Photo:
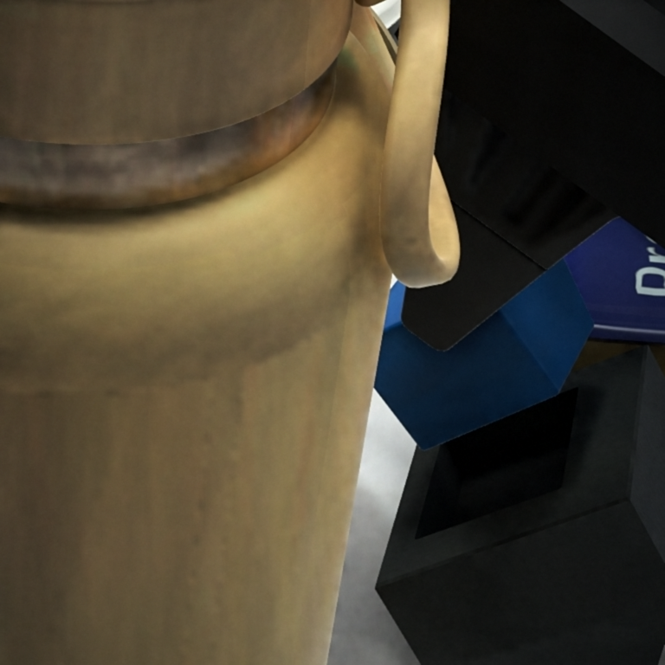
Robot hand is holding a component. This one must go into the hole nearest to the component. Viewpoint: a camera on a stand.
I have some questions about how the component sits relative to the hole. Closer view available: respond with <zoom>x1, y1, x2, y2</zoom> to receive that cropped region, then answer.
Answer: <zoom>255, 180, 665, 590</zoom>
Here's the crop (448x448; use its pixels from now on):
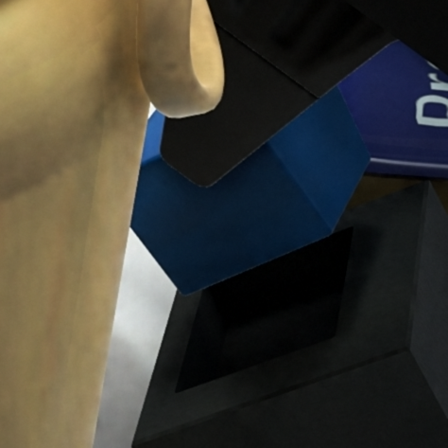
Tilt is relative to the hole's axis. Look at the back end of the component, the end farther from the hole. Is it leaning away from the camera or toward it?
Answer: Away
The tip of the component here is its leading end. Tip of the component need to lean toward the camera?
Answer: No
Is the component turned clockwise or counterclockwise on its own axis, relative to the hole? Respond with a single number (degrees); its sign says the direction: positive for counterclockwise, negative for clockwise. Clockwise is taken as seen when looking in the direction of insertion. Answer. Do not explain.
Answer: -4
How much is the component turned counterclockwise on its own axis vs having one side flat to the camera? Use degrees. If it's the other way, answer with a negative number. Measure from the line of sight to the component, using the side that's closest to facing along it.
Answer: -24
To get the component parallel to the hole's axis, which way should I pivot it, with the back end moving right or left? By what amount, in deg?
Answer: right, 1°
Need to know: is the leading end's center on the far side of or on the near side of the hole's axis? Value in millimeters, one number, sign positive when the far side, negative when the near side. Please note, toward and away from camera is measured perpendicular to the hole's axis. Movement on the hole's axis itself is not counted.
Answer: -5.8
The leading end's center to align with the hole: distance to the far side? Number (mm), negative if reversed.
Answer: 5.8
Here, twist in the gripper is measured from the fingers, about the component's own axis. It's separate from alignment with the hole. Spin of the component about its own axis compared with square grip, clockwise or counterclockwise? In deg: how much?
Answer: 0°
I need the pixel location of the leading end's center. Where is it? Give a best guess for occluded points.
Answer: (279, 227)
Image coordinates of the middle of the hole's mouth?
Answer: (266, 307)
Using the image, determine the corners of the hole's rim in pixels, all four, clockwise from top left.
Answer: (204, 281), (354, 225), (335, 336), (174, 394)
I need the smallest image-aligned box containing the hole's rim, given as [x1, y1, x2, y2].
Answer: [174, 225, 354, 394]
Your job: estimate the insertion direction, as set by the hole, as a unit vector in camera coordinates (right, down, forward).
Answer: [0.48, 0.81, 0.34]
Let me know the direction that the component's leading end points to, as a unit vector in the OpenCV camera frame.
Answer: [0.50, 0.84, 0.20]
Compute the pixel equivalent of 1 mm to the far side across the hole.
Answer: 2.2
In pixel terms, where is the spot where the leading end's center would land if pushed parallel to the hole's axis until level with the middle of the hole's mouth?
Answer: (316, 294)
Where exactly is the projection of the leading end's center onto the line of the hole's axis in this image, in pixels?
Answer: (229, 242)
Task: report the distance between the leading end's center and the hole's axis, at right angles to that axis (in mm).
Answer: 11.4 mm
